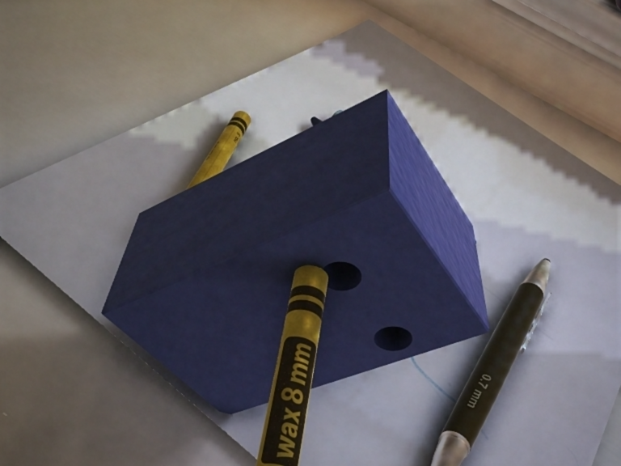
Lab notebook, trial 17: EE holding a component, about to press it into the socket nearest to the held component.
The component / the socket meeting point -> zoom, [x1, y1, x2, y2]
[240, 210, 390, 360]
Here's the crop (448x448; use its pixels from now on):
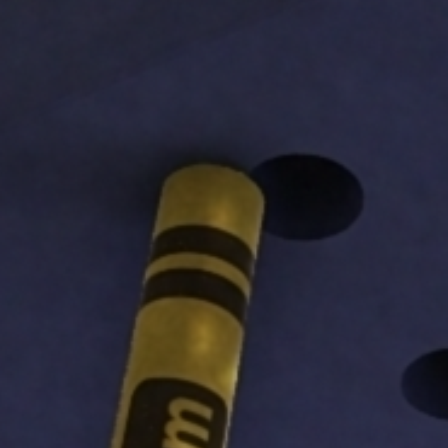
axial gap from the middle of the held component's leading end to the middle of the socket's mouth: 0.0007 m

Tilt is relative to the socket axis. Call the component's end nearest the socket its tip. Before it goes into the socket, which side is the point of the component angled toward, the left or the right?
It's angled toward the right.

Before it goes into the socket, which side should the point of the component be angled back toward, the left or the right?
It should be angled back toward the left.
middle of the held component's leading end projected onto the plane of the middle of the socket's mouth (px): [214, 186]
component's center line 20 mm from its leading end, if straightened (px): [195, 393]
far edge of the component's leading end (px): [213, 223]
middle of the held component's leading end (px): [214, 193]

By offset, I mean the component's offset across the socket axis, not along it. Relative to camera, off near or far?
Near

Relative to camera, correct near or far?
Far

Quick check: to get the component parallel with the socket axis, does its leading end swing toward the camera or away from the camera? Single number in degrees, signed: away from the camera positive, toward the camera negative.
7.2
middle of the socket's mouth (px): [301, 198]

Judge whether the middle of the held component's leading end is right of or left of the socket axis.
left
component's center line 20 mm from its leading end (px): [174, 411]
